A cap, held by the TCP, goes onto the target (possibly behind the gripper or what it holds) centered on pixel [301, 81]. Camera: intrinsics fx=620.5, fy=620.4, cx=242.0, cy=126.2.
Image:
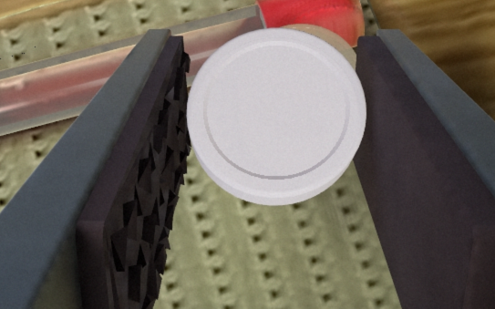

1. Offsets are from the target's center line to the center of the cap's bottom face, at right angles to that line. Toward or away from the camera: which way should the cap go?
Away from the camera

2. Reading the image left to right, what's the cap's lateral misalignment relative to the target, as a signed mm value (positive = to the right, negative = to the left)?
-3 mm

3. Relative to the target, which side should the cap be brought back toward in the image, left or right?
Right

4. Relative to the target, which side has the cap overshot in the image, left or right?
Left
